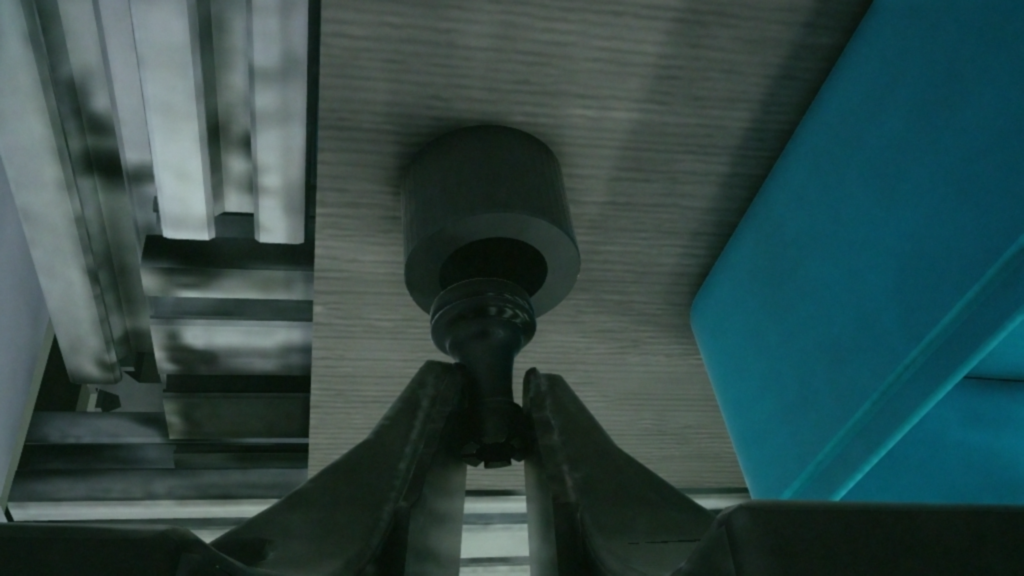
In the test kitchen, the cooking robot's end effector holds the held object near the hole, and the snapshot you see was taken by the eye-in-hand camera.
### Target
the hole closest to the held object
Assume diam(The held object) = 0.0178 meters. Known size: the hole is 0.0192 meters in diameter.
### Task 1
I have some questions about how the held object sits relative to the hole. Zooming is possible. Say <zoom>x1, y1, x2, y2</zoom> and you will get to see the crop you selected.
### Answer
<zoom>340, 176, 740, 576</zoom>
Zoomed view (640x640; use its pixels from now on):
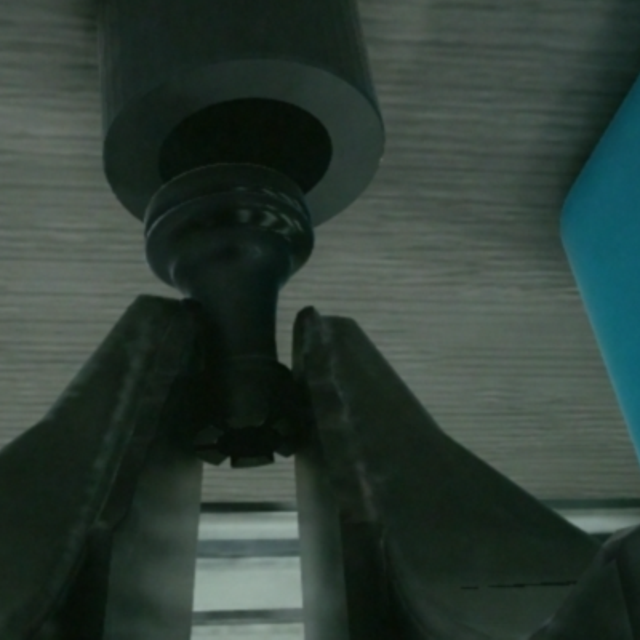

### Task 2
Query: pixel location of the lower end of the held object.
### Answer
(226, 210)

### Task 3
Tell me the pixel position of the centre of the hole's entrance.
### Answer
(245, 159)

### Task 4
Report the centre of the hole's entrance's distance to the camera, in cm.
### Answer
15.9 cm

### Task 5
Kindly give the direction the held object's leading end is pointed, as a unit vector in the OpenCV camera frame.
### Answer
[-0.10, -0.80, 0.60]

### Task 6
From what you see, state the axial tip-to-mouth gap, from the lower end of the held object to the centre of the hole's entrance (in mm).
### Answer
8

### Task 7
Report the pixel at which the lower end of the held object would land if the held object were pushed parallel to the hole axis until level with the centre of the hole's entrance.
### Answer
(219, 156)

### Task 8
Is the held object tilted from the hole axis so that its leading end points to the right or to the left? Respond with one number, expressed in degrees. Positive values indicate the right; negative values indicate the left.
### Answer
+1

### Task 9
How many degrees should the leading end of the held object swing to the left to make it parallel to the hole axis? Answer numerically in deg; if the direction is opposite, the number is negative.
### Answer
+1

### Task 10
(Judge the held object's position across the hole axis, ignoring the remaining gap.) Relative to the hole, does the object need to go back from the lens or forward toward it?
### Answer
Back from the lens, 1 mm.

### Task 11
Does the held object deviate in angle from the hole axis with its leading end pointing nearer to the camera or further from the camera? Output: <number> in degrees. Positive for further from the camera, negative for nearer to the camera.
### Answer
-4

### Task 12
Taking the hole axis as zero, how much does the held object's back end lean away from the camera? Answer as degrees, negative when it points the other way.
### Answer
+4

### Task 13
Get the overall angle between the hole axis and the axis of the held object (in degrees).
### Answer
4
